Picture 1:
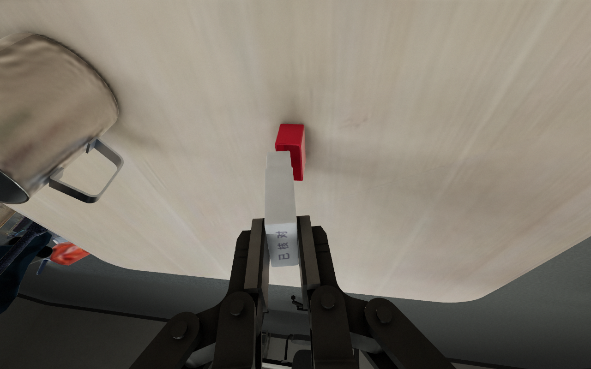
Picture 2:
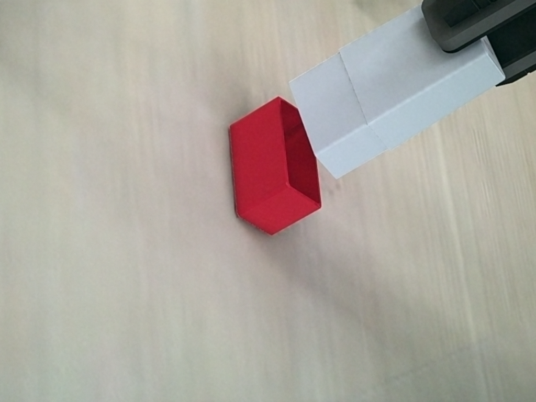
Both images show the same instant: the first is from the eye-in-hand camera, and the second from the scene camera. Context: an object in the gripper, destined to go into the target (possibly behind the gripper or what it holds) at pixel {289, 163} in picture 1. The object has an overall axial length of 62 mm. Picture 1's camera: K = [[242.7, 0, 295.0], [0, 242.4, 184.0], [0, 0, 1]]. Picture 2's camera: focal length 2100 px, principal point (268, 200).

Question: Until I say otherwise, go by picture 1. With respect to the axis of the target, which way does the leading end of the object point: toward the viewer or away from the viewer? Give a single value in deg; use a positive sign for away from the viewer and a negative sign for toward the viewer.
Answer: 14
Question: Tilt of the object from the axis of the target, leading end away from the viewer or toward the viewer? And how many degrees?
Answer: away, 14°
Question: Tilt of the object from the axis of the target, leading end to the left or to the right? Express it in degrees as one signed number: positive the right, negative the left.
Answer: -9
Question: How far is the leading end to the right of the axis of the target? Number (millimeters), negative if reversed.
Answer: -5.2
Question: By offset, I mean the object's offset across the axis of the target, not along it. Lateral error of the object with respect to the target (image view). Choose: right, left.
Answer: Left
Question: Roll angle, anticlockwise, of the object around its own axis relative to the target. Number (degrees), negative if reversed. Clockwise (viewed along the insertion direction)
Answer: -1
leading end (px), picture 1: (280, 173)
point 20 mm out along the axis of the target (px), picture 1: (285, 185)
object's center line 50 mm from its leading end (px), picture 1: (282, 228)
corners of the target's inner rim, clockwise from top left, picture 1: (275, 144), (299, 145), (301, 180), (281, 179)
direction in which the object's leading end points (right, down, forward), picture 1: [-0.07, -0.62, 0.78]
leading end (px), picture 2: (312, 130)
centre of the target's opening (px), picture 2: (299, 151)
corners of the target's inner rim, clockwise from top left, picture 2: (279, 98), (310, 118), (320, 205), (288, 185)
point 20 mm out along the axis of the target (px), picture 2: (347, 123)
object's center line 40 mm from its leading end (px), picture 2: (420, 66)
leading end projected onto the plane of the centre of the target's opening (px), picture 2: (289, 143)
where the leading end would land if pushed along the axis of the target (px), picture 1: (282, 163)
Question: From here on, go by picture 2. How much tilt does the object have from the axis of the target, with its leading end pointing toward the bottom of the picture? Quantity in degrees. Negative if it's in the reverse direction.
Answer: 0
